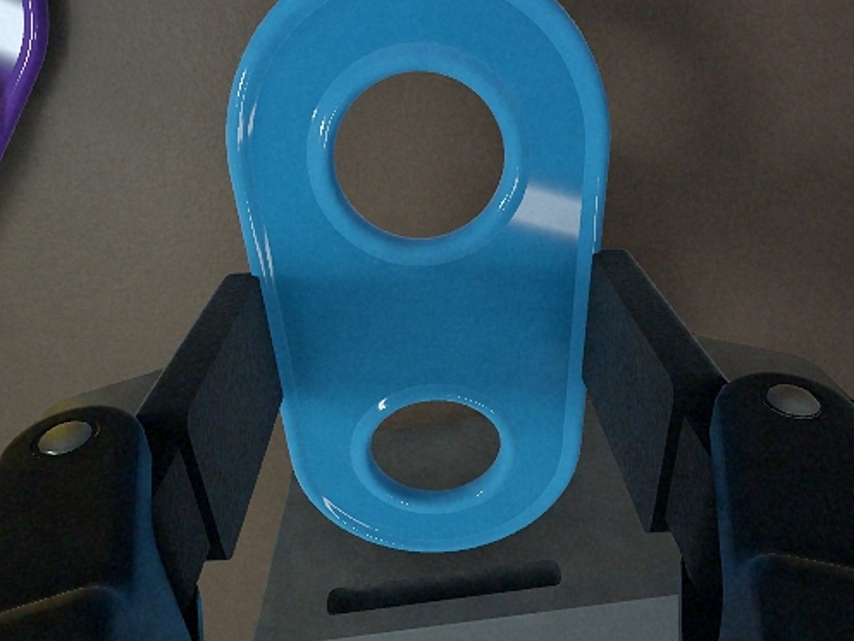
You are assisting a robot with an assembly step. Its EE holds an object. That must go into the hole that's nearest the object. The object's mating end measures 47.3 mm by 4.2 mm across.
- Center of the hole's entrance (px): (442, 586)
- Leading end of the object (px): (441, 546)
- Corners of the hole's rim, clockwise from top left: (328, 589), (557, 558), (563, 584), (324, 616)
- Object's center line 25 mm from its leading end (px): (436, 452)
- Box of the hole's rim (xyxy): [324, 558, 563, 616]
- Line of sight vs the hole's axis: 37°
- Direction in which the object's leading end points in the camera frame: [0.05, 0.86, 0.50]
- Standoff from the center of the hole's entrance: 11.2 mm
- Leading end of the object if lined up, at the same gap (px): (433, 550)
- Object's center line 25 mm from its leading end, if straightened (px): (420, 453)
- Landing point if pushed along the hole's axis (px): (450, 582)
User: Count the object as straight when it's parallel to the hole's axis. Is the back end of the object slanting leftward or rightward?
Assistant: It slants rightward.
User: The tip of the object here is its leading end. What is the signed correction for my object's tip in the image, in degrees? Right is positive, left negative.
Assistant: 6°
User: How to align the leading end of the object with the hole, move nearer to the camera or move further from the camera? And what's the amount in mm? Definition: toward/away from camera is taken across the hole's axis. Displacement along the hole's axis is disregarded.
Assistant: 0.5 mm nearer
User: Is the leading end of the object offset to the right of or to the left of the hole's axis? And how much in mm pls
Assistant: 1.8 mm right
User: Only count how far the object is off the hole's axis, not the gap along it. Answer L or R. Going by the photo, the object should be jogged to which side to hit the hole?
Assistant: L
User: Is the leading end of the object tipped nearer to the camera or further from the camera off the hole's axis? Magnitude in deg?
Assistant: 1° further
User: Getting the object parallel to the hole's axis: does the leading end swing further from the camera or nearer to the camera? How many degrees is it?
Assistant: 1° nearer
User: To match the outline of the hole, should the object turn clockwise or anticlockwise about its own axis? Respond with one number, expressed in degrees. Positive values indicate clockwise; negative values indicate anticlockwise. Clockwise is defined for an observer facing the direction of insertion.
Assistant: 0
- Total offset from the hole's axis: 1.9 mm
